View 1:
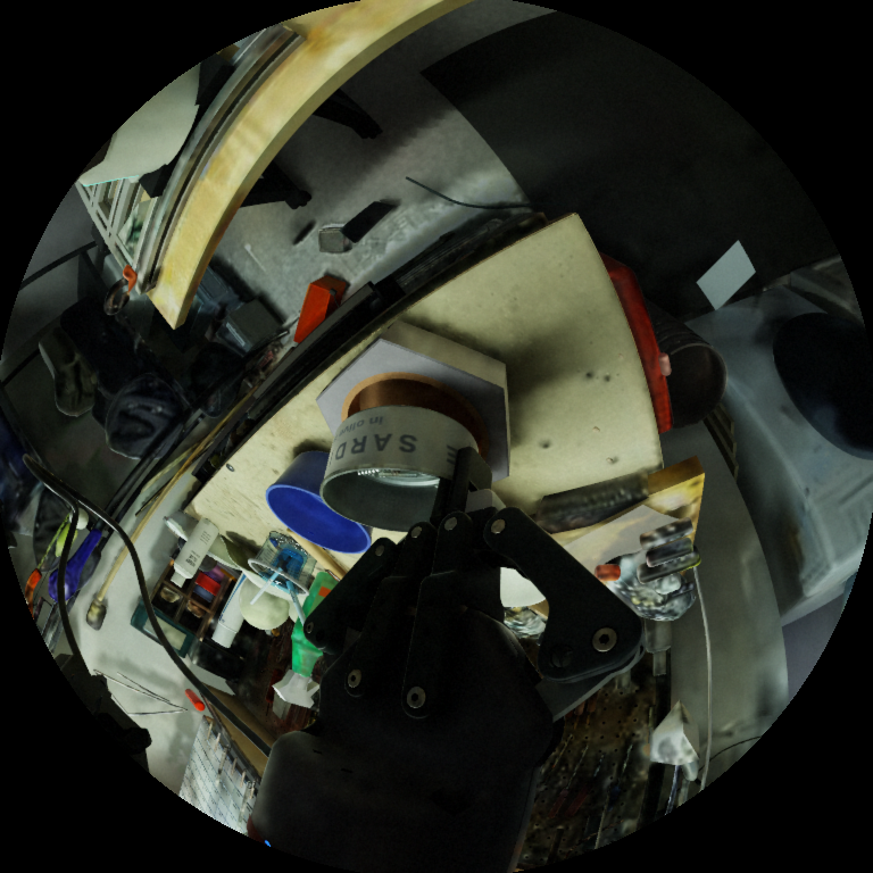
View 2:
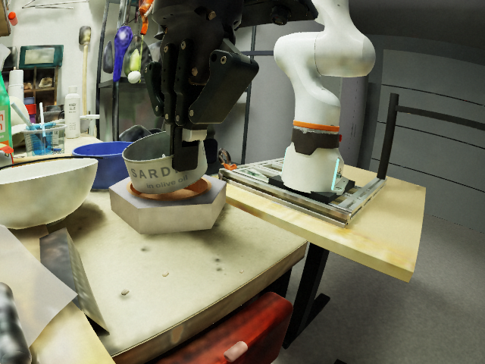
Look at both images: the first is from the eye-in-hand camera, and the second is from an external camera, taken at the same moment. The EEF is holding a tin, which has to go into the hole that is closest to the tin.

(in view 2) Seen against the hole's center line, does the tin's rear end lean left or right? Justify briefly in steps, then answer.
Leading end at [169, 173]
30 mm back along its center line: [163, 147]
If it were straight, that would be at [169, 145]
The difference has a component of 6.5 px left
At about 0.98 px/mm, that's 6.5 / 0.98 = 6.6 mm
Its rear end leans asin(6.6 / 30) = 13° that way, so its leading end points right
So: Left
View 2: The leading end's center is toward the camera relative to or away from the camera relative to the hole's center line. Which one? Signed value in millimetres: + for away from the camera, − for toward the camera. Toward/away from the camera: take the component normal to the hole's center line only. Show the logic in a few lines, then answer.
View 2: leading end at [169, 173], hole at [168, 184]
View 1: leading end at [405, 450], hole at [411, 439]
Let g be the gap along the axis, d the offset away from view 2's camera, and s the offset to the right in view 2
s ≈ 0.9 mm
In view 2 it looks 10.5 mm out along the axis: 0.95 g + 0.33 d = 10.5
In view 1 it looks -0.7 mm across the axis (right is positive): -0.91 d - 0.42 s = -0.7
Solving: g = 10.9 mm, d = 0.4 mm
So: 0.4
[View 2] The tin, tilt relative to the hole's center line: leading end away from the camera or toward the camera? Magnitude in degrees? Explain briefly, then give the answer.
If it were straight, the tin would be seen about 73° from end-on
It's seen about 65° from end-on
Its rear end leans 73 - 65 = 8° toward the camera, so its leading end points away from the camera
So: Away, 8°
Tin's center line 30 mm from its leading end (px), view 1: [400, 499]
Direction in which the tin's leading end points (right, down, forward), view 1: [0.03, -0.81, 0.58]
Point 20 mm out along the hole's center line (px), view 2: [168, 165]
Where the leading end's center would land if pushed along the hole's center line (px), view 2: [169, 183]
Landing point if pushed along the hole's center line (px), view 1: [410, 437]
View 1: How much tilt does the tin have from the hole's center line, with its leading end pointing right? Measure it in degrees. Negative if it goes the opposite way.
-13
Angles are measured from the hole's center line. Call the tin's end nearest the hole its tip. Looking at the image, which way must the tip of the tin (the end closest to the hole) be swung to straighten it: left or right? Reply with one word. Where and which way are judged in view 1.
right
